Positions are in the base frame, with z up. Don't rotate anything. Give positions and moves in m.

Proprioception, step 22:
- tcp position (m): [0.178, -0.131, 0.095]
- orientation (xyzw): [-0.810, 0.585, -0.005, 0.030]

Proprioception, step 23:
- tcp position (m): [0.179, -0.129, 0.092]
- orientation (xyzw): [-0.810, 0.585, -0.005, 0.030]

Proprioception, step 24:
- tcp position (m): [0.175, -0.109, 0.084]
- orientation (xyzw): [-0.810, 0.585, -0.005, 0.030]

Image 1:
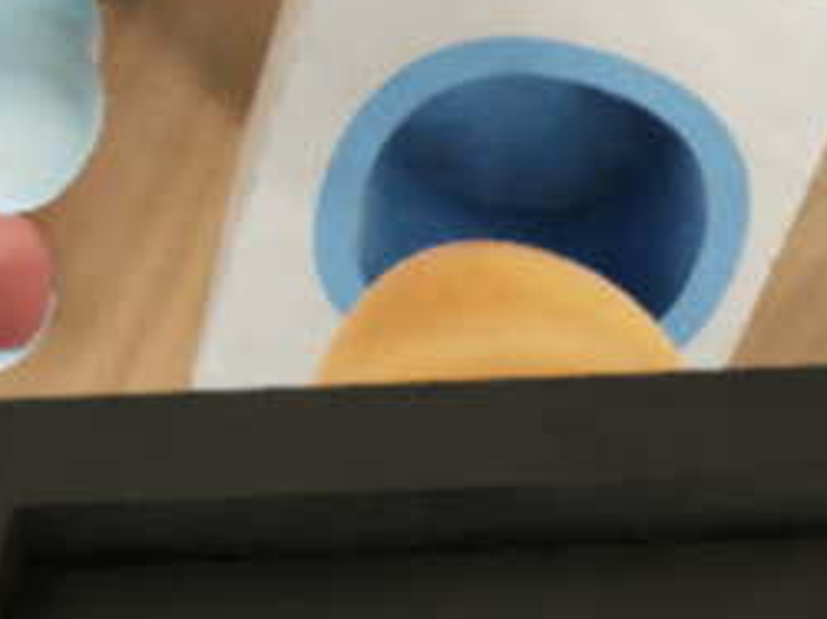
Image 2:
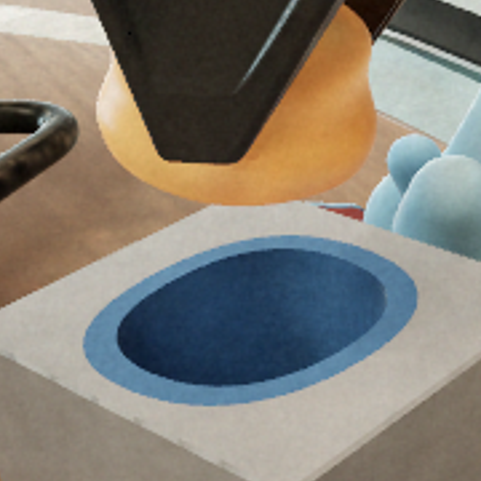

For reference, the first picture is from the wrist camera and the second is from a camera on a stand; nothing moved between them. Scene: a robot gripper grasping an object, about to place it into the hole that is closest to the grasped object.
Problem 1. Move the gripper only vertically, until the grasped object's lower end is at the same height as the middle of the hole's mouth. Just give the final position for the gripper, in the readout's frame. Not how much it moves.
[0.175, -0.109, 0.057]
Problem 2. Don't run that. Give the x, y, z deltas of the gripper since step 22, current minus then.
[-0.003, 0.022, -0.011]
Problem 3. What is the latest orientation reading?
[-0.810, 0.585, -0.005, 0.030]
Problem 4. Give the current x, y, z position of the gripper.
[0.175, -0.109, 0.084]
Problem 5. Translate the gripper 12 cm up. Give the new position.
[0.175, -0.109, 0.204]
